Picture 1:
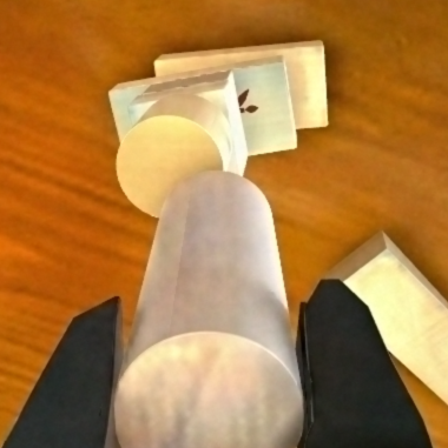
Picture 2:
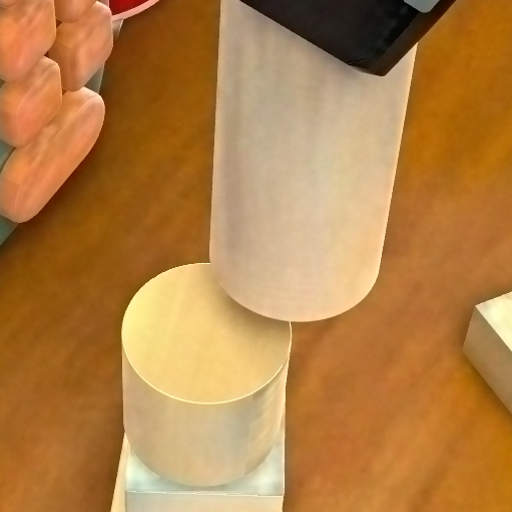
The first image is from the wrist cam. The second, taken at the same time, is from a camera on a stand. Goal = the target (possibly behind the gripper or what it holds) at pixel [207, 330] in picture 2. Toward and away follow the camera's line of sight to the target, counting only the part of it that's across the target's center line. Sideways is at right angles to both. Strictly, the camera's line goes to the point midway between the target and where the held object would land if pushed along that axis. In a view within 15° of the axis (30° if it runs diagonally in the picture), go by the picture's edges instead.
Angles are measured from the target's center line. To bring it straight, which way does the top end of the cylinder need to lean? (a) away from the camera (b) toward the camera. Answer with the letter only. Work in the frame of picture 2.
b
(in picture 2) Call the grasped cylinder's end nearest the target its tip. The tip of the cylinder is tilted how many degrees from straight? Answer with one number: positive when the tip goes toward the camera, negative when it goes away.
+5°
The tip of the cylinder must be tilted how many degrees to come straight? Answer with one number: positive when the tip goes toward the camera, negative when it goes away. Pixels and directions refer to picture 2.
-5°
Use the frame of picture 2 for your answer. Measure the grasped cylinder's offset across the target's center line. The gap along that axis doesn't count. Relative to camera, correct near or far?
Near
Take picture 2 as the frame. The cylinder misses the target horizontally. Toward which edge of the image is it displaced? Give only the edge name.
right
